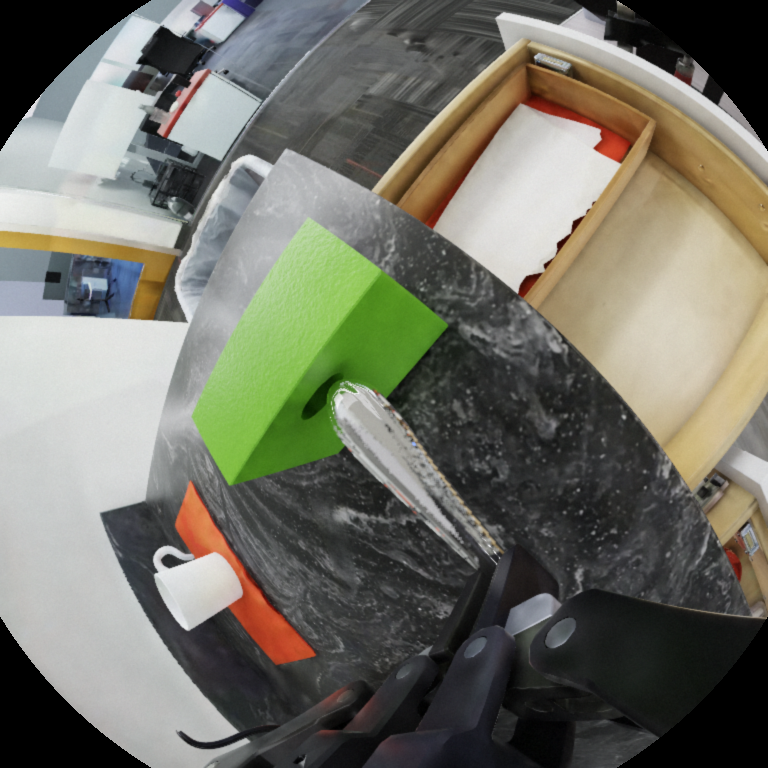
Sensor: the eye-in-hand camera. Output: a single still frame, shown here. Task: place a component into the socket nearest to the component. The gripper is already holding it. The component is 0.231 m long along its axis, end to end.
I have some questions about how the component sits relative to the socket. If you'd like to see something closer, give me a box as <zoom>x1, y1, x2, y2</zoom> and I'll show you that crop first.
<zoom>250, 310, 580, 640</zoom>
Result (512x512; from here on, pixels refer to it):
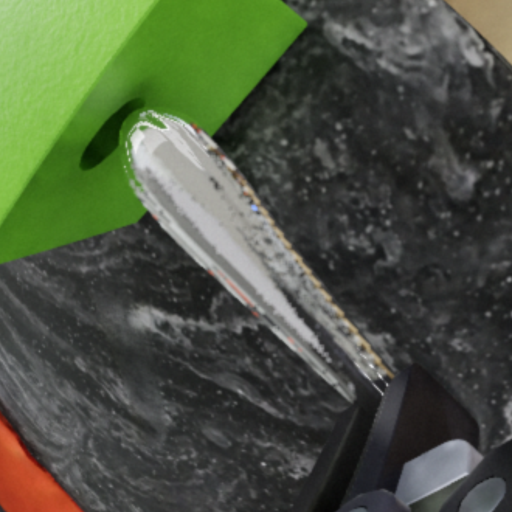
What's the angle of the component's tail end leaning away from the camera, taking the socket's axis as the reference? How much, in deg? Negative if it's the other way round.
-1
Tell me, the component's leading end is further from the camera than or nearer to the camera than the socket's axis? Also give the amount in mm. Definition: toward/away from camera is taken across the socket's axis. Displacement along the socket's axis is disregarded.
7.1 mm nearer
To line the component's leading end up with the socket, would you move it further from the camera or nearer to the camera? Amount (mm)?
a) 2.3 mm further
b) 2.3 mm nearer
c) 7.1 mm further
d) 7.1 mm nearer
c
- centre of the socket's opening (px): (111, 135)
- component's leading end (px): (129, 117)
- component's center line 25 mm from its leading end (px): (202, 199)
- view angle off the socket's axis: 66°
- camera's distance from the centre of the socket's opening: 11.6 cm
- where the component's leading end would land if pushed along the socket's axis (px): (121, 109)
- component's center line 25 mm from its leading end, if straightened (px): (202, 199)
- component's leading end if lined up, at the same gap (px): (118, 143)
